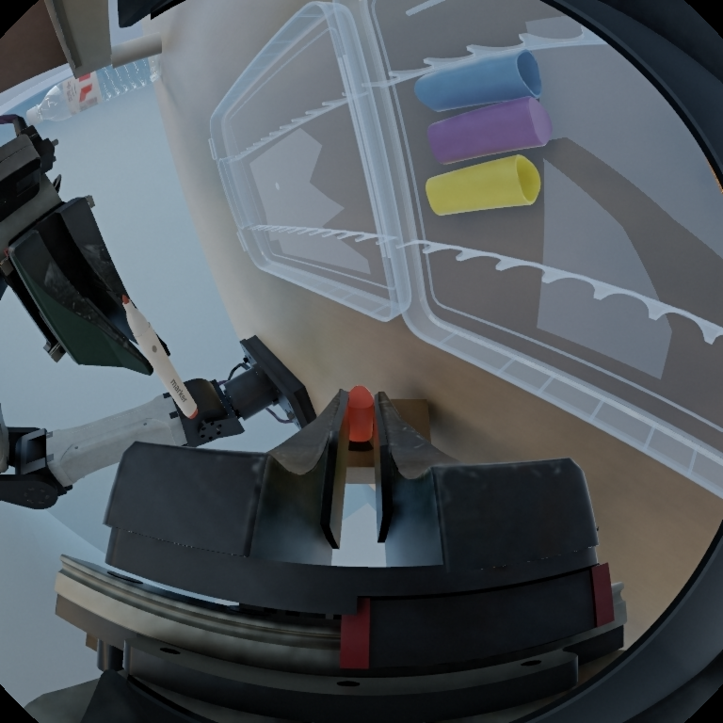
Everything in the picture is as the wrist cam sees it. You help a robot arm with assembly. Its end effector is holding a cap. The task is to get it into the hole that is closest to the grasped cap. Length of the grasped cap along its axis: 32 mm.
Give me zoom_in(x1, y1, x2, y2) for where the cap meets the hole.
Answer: zoom_in(310, 360, 410, 460)
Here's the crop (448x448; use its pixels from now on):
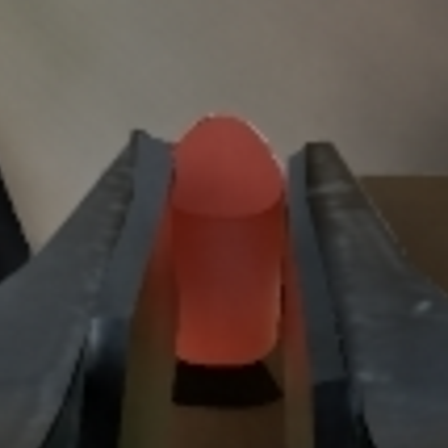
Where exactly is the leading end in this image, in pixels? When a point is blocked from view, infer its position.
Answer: (219,320)
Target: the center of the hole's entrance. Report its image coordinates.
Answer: (220,343)
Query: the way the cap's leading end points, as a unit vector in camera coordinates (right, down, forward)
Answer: [-0.01, 0.62, 0.79]
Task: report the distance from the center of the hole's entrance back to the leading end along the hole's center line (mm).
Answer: 2 mm
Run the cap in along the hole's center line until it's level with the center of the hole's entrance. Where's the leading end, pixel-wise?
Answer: (219,327)
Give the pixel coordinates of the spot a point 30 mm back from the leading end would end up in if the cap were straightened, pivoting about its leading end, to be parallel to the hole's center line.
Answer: (219,179)
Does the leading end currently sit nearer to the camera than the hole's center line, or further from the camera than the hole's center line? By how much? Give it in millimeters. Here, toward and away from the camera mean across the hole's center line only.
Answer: Further, 2 mm
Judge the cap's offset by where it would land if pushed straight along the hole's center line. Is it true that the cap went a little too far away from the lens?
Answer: Yes
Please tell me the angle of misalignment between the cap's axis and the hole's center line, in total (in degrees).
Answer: 1°
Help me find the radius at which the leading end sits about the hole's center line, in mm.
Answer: 2 mm
